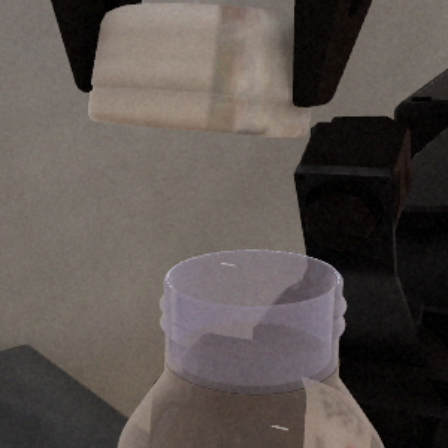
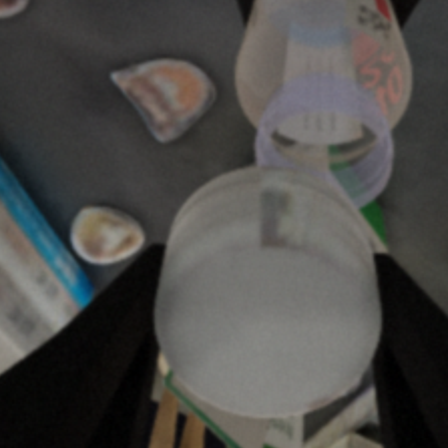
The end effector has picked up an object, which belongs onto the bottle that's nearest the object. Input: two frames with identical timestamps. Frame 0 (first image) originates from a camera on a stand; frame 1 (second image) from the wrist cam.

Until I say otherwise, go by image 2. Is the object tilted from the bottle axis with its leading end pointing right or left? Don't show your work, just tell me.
left
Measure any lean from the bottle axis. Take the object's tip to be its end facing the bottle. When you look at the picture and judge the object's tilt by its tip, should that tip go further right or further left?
The tip should go further right.
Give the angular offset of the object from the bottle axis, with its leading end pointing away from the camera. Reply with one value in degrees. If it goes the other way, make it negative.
+10
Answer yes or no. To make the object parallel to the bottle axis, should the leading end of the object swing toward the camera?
yes
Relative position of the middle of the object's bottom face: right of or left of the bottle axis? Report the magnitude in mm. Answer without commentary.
left, 11.5 mm
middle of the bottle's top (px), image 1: [251, 275]
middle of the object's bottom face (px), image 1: [195, 130]
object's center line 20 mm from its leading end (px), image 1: [208, 19]
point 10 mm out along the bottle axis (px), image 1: [251, 227]
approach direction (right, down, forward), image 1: [0.07, 0.92, 0.38]
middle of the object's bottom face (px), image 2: [269, 253]
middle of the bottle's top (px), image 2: [323, 165]
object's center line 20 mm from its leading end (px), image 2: [267, 332]
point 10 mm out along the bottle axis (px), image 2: [323, 193]
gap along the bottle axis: 28.6 mm
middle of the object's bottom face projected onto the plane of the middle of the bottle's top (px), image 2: [278, 162]
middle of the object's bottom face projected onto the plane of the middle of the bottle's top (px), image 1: [196, 270]
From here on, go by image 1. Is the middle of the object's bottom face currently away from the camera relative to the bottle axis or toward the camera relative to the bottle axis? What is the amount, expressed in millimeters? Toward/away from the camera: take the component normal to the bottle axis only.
away, 3.7 mm
